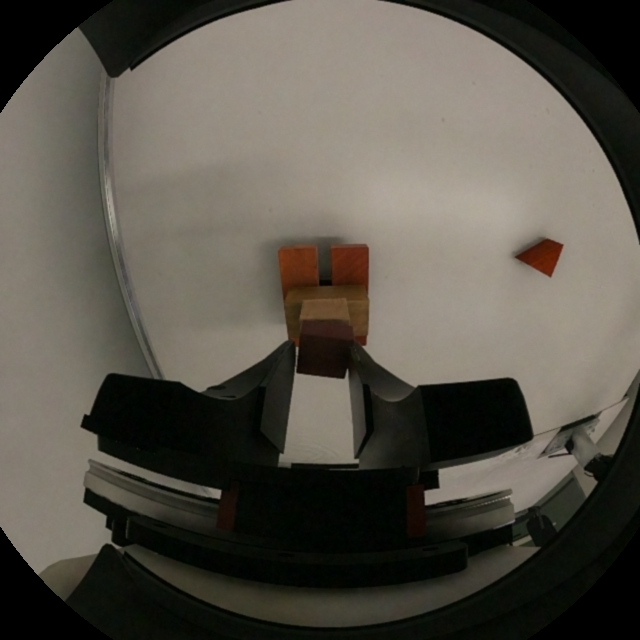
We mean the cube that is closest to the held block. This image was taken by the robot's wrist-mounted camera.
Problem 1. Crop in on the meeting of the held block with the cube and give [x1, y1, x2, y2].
[280, 290, 380, 390]
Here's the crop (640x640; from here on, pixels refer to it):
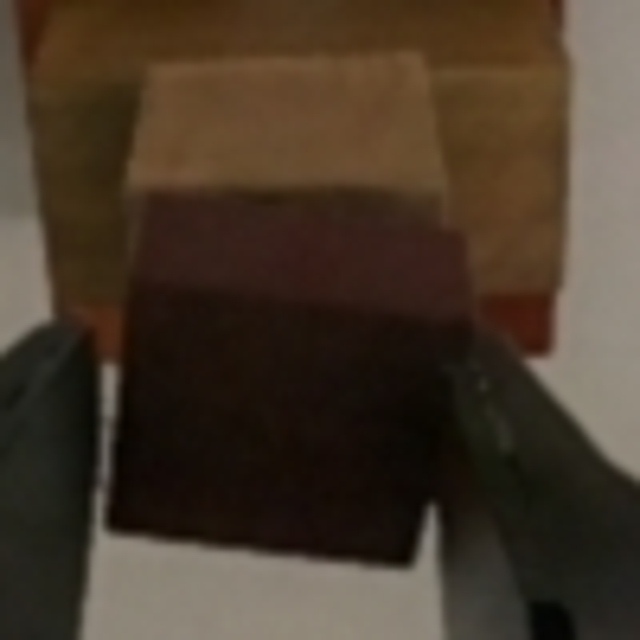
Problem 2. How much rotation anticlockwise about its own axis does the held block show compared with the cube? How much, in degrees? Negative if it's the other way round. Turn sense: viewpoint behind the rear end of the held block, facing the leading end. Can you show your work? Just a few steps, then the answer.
Across its leading end, its midline runs from [129, 317] to [438, 357]
Matched to the cube, that would run from [129, 341] to [441, 333]
So it's rolled about 11° clockwise
Answer: -11
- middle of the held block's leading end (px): [284, 337]
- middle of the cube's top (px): [291, 323]
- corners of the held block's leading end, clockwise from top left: [143, 184], [469, 227], [410, 473], [116, 436]
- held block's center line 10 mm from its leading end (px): [281, 404]
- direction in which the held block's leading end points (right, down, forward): [0.04, -0.52, 0.85]
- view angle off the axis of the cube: 33°
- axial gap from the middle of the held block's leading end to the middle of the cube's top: 2.4 mm
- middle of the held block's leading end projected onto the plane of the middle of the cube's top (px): [285, 323]
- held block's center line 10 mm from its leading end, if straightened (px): [283, 400]
